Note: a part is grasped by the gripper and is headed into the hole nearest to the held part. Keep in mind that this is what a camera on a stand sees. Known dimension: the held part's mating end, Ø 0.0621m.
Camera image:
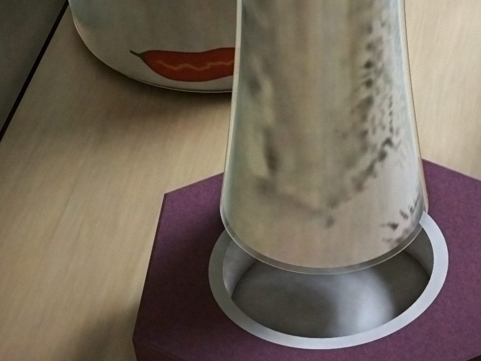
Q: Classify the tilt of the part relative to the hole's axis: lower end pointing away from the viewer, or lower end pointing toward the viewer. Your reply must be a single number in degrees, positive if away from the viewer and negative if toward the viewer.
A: -1
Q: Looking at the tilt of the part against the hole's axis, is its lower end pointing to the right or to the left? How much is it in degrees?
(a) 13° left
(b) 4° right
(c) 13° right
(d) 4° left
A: d
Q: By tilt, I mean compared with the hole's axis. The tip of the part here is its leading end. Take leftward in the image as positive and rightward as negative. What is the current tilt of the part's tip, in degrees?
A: 4°
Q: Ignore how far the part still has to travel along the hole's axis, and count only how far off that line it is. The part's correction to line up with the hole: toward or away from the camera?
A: Toward
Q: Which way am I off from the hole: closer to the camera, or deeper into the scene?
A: Deeper into the scene.
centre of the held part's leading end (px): (323, 205)
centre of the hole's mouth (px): (327, 261)
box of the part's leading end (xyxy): [220, 140, 428, 276]
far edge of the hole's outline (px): (320, 191)
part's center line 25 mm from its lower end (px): (322, 140)
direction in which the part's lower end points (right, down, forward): [0.03, 0.76, 0.65]
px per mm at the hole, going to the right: 3.4
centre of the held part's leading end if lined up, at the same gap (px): (324, 234)
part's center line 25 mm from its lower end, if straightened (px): (317, 141)
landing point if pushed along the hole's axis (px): (326, 232)
